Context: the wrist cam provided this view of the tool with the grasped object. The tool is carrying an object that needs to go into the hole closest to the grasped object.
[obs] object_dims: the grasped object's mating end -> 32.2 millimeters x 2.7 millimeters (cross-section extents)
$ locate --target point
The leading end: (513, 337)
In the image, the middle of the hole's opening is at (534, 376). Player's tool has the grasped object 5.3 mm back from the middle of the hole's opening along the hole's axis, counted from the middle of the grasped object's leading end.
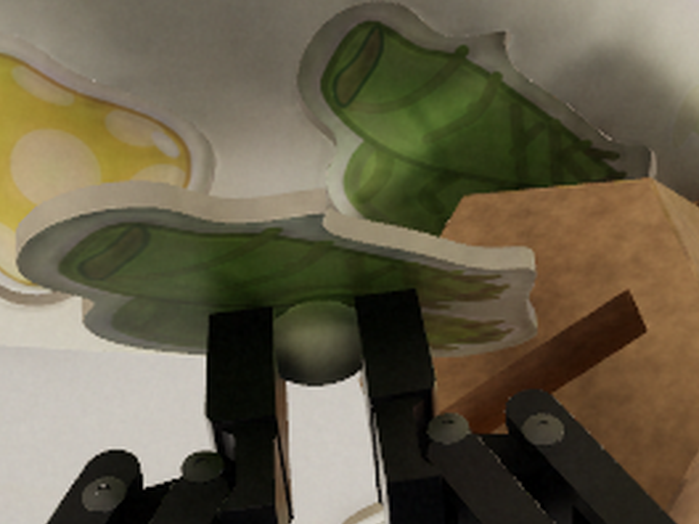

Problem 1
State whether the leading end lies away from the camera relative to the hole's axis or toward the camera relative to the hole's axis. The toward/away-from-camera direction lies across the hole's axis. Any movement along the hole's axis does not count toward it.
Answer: Away

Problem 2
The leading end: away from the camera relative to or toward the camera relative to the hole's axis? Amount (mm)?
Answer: Away, 2.1 mm

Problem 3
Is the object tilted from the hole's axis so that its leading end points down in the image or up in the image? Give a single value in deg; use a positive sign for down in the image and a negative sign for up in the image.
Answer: -4

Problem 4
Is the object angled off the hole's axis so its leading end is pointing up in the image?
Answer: Yes

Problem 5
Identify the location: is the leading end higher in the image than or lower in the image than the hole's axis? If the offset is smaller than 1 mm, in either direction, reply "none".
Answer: Higher

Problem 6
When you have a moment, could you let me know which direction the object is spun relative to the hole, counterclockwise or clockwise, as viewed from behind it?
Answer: Clockwise

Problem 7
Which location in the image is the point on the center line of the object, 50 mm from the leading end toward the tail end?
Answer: (266, 275)

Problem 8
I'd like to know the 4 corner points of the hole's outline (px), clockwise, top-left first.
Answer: (429, 417), (628, 287), (648, 331), (444, 461)

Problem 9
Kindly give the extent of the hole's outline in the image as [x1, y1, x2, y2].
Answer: [429, 287, 648, 461]

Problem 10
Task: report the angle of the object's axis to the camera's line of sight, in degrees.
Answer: 35°

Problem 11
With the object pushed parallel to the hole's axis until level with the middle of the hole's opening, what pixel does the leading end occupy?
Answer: (533, 344)
